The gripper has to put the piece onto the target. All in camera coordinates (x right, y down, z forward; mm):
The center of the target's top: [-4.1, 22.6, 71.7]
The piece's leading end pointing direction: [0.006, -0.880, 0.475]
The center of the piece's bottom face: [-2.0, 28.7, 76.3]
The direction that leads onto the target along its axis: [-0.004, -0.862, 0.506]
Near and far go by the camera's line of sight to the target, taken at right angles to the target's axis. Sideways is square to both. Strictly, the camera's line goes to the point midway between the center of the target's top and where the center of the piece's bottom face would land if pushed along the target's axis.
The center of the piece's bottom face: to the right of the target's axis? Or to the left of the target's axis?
Right
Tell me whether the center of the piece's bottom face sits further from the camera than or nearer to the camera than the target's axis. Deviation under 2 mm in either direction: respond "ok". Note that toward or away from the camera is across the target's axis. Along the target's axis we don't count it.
Further
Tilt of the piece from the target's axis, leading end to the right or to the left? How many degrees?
0 degrees
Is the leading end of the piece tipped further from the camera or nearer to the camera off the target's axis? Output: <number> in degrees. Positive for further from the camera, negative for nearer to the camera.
-2
